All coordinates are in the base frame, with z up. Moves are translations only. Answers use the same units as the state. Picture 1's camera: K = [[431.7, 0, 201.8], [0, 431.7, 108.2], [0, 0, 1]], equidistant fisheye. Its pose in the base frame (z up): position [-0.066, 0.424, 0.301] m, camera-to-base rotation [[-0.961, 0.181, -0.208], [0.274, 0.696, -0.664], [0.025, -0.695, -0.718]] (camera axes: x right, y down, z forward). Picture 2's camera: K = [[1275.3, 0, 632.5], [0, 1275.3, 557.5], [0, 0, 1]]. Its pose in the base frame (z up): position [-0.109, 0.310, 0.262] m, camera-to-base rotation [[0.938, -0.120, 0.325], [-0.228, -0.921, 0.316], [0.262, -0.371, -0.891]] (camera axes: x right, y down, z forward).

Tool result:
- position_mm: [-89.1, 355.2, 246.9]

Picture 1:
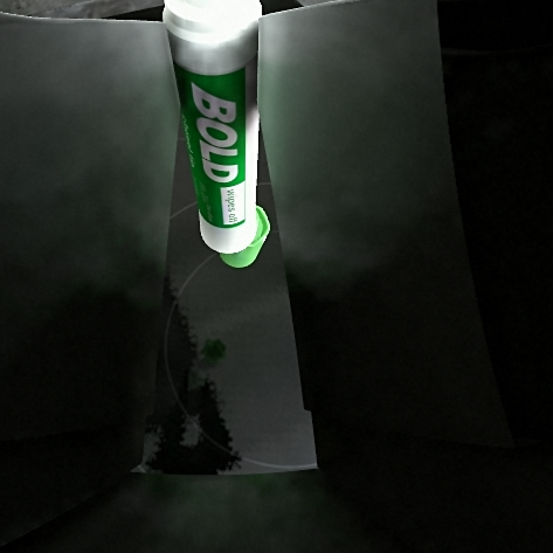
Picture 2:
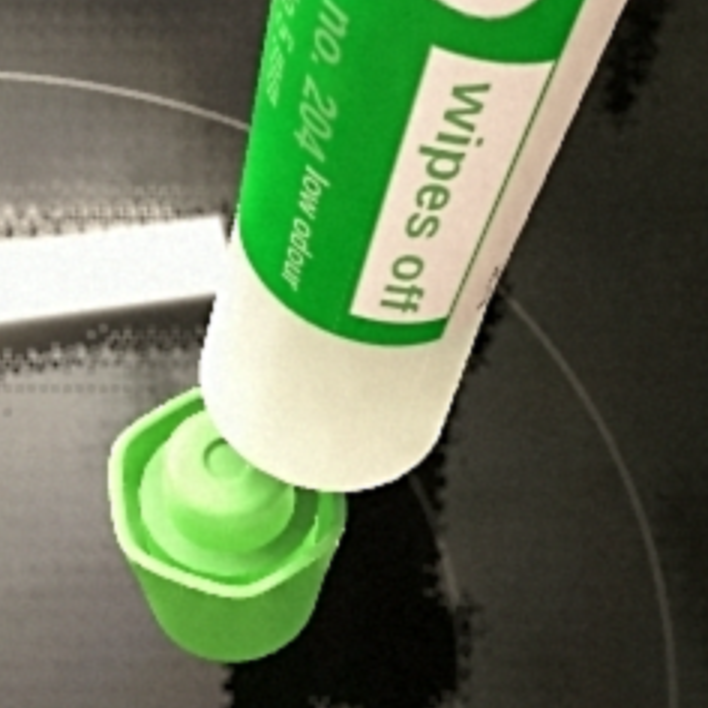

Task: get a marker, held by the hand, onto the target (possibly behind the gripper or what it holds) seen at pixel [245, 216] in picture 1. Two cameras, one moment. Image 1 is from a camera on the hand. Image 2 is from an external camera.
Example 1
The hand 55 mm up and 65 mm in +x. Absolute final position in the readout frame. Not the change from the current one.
[-24.1, 355.2, 301.9]
